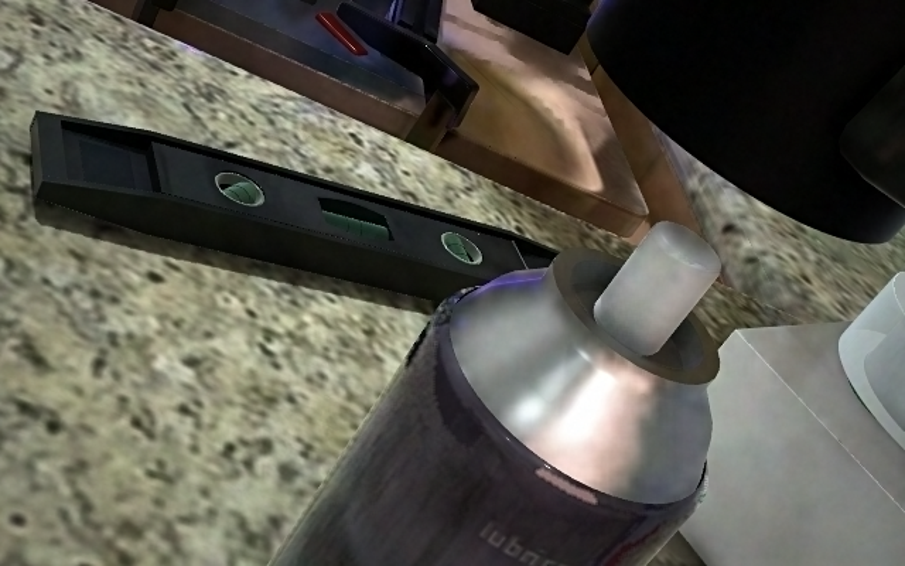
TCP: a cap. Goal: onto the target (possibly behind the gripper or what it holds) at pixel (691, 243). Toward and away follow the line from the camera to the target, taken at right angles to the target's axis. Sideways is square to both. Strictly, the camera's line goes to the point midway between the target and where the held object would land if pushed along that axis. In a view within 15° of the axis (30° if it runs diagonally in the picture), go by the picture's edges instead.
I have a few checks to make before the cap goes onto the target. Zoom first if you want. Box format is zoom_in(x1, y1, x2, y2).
zoom_in(455, 20, 905, 470)
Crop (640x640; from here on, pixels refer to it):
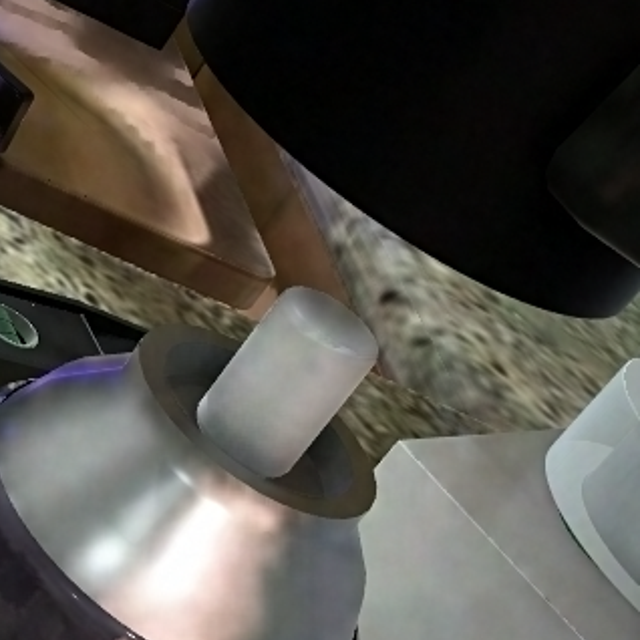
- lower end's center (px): [407, 146]
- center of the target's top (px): [335, 318]
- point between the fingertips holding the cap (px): [432, 82]
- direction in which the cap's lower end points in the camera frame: [-0.48, 0.73, 0.48]
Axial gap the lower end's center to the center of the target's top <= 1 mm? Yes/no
no
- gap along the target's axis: 18.6 mm
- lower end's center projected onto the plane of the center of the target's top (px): [299, 290]
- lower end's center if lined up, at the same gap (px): [446, 175]
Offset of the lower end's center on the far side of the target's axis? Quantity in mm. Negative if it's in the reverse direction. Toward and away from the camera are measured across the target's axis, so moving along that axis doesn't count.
0.3
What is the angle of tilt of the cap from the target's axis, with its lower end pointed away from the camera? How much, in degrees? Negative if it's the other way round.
0
